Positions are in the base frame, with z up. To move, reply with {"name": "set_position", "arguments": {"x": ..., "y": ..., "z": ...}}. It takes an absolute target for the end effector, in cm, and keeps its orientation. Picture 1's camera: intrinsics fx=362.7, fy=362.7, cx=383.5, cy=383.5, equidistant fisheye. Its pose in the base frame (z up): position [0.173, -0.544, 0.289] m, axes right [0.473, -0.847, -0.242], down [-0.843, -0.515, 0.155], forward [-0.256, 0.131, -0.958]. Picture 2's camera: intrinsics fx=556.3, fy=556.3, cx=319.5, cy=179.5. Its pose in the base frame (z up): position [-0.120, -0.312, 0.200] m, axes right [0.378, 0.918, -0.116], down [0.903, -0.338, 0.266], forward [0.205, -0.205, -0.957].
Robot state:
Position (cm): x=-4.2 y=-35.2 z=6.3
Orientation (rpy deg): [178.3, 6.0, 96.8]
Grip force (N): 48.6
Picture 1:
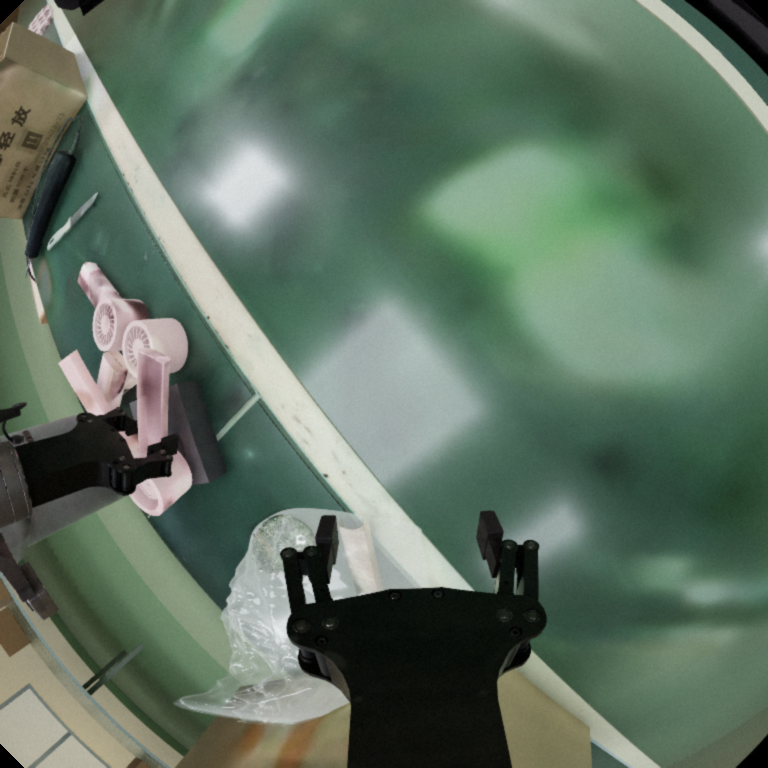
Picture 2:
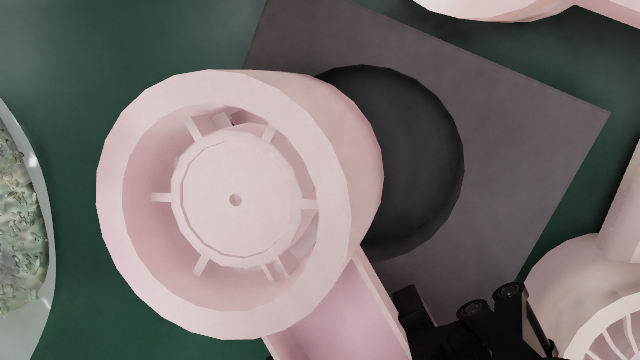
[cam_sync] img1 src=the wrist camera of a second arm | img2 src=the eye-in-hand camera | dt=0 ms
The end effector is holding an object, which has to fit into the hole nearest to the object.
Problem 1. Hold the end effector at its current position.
{"name": "set_position", "arguments": {"x": -4.2, "y": -35.2, "z": 6.3}}
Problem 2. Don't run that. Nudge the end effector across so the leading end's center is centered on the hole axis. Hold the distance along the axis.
{"name": "set_position", "arguments": {"x": -3.4, "y": -33.1, "z": 6.3}}
